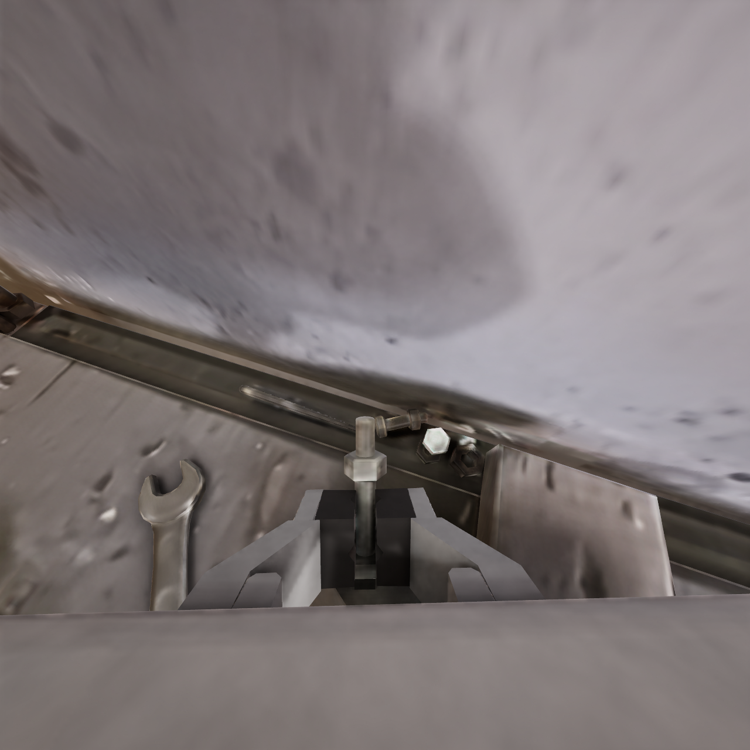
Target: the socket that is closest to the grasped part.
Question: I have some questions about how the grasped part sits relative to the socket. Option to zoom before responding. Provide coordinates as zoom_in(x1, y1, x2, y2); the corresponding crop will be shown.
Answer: zoom_in(220, 380, 480, 640)
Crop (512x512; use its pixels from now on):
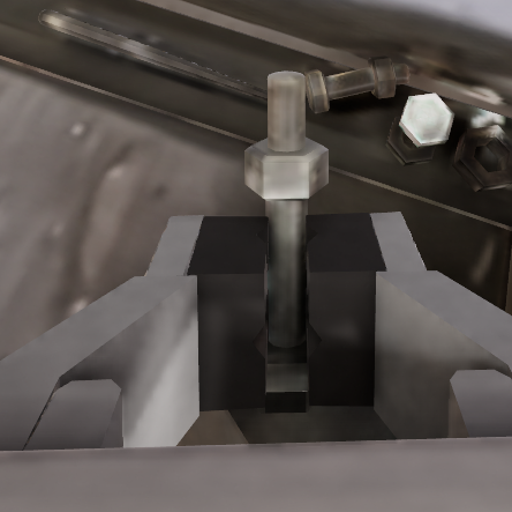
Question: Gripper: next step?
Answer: Tilt the grasped part's rear end 4° away from the camera, pivoting on its leading end. Then slide it straight in.
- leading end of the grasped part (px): (286, 368)
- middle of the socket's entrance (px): (284, 384)
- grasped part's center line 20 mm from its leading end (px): (286, 237)
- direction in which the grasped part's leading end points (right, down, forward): [0.00, 1.00, 0.03]
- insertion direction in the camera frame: [0.00, 1.00, -0.03]
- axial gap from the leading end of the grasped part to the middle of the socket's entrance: 0.003 m
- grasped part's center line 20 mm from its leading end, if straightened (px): (286, 233)
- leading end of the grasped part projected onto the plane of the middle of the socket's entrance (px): (286, 385)
